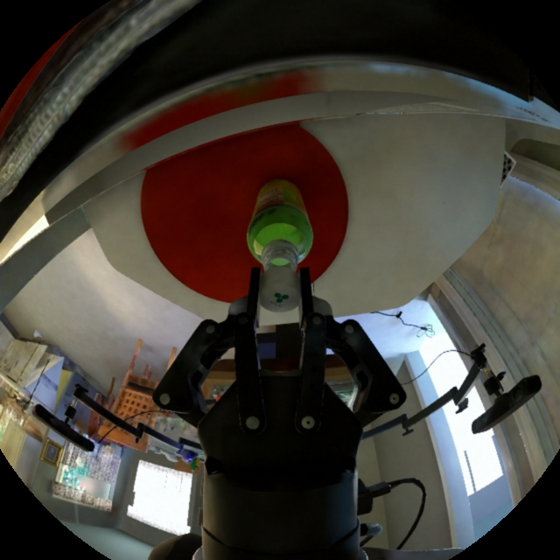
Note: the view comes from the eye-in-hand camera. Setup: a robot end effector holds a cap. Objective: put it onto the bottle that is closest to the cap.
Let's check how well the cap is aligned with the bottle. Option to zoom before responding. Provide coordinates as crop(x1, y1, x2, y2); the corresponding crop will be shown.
crop(220, 220, 320, 320)
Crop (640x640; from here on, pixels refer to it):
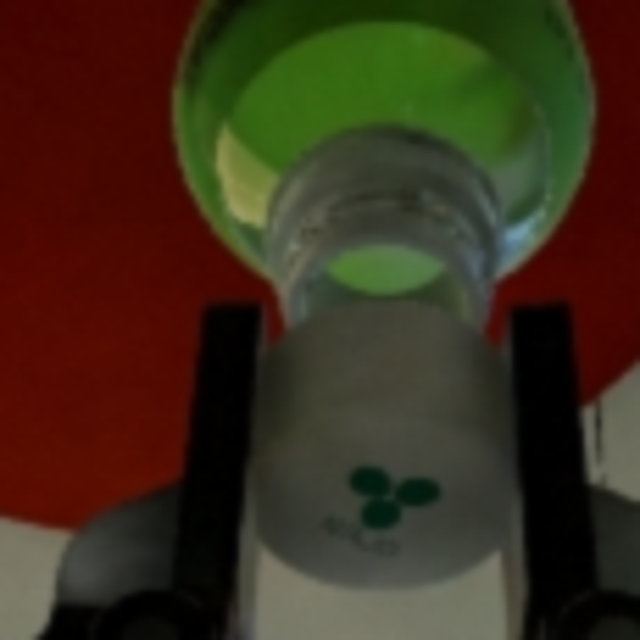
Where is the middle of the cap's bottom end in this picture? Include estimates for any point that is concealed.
(382, 397)
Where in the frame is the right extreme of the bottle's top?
(487, 318)
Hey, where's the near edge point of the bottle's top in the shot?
(385, 230)
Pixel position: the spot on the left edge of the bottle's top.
(283, 319)
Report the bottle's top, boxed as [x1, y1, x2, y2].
[285, 232, 484, 398]
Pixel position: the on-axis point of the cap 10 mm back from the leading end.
(383, 459)
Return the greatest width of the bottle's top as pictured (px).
201
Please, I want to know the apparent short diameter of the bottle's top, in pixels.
166
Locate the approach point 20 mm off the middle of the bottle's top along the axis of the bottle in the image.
(386, 418)
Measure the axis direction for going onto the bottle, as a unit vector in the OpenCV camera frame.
[0.00, -0.59, 0.81]
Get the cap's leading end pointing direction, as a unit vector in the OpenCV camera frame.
[-0.01, -0.67, 0.74]
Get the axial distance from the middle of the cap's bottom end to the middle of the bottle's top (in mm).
16
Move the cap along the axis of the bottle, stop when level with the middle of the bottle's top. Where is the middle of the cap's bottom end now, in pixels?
(382, 316)
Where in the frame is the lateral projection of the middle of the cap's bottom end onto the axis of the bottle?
(386, 399)
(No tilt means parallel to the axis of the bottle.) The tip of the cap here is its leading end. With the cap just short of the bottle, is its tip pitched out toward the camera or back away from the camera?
Out toward the camera
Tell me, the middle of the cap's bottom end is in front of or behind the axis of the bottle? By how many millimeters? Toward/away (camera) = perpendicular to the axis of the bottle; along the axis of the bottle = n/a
0 mm
